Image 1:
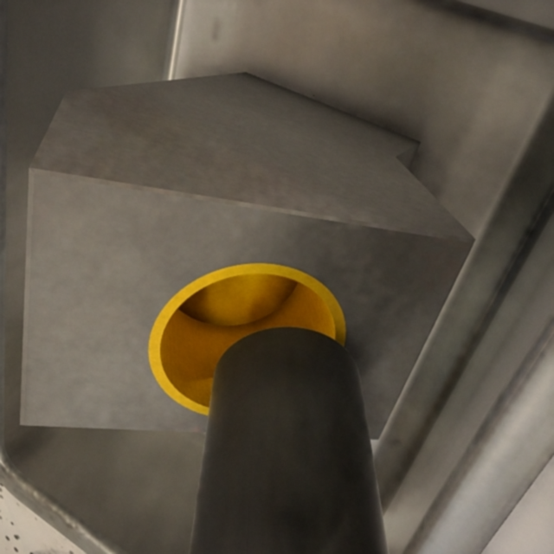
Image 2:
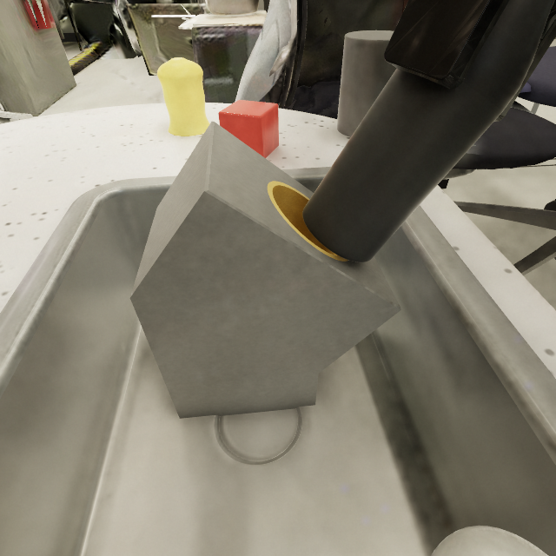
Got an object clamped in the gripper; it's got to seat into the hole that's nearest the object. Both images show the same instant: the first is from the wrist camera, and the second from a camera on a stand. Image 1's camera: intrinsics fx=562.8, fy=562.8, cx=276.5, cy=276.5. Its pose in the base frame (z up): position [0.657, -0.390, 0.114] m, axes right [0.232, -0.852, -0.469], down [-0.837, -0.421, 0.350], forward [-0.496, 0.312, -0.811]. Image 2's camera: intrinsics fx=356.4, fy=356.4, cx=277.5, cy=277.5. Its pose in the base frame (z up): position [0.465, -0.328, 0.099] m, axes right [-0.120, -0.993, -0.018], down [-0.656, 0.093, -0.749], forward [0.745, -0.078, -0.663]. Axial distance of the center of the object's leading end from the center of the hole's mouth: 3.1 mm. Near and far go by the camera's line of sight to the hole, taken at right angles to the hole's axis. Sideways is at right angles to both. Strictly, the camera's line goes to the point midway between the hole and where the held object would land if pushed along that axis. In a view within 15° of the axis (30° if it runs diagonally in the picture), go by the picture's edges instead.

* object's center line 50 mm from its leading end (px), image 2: (430, 112)
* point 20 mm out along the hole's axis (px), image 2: (347, 180)
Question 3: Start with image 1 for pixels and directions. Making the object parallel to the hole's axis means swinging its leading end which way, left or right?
left
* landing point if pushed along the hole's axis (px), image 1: (283, 371)
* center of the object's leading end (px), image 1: (286, 380)
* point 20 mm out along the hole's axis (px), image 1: (264, 416)
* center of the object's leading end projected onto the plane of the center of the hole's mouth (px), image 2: (331, 239)
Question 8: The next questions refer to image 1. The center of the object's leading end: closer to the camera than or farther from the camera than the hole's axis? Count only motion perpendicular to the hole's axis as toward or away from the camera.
farther
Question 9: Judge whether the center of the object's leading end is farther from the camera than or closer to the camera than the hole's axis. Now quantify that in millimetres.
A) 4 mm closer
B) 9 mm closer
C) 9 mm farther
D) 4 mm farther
C
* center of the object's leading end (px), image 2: (337, 233)
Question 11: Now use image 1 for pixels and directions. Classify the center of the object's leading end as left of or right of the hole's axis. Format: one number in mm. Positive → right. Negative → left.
6
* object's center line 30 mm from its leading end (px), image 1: (287, 499)
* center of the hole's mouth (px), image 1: (249, 348)
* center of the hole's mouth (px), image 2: (311, 219)
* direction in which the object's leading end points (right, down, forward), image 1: [0.01, -0.55, 0.83]
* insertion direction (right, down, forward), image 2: [-0.62, 0.64, 0.46]
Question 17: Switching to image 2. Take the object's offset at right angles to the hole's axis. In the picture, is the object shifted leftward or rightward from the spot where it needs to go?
It's shifted rightward.
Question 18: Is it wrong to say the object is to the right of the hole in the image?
No
